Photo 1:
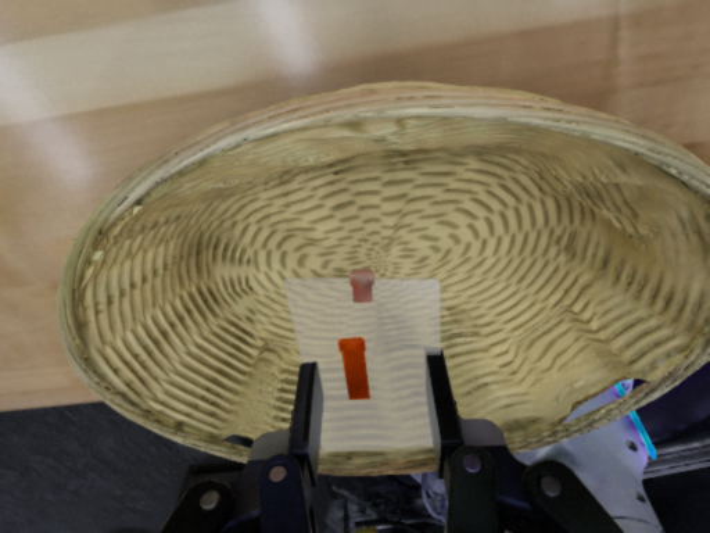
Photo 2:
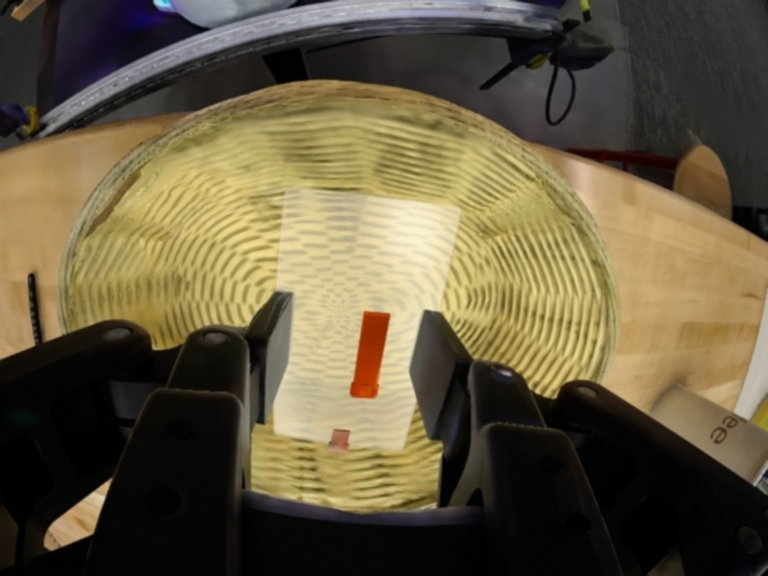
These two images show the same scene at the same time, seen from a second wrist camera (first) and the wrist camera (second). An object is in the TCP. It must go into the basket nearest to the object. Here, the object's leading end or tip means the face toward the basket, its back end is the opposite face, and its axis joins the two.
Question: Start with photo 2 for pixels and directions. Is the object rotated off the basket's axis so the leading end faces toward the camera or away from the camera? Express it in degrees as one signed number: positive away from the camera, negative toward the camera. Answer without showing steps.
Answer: -4
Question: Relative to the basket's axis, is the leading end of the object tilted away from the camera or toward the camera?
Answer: Toward
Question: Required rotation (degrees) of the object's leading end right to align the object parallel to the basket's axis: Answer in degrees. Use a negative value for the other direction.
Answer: 1
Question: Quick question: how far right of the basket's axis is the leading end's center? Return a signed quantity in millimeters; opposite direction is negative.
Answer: 5.7
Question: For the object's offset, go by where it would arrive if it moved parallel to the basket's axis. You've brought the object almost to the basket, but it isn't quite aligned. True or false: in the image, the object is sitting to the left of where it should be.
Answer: False
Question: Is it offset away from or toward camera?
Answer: Toward
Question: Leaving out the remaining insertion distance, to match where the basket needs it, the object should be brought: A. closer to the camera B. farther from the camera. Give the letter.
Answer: B
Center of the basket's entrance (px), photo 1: (383, 344)
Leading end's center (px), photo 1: (372, 374)
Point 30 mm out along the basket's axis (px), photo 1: (387, 418)
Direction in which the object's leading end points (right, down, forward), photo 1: [0.04, -0.56, 0.83]
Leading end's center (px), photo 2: (352, 341)
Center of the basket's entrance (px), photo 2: (334, 366)
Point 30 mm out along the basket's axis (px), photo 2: (330, 421)
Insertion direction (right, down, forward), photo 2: [-0.10, -0.25, 0.96]
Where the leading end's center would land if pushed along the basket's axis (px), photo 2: (352, 336)
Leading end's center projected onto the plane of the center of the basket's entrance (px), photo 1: (372, 366)
